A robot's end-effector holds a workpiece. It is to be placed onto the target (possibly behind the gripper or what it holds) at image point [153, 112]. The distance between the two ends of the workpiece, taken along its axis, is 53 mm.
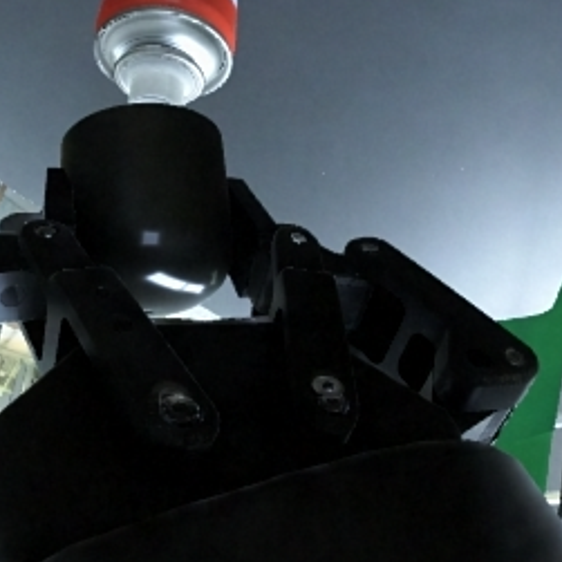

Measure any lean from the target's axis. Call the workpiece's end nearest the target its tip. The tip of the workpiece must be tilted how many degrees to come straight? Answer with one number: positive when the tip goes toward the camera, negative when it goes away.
+2°
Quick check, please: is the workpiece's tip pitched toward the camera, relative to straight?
No
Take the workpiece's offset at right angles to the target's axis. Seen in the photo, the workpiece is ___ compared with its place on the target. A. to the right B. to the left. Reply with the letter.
B
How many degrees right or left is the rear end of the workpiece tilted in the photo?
11° right.
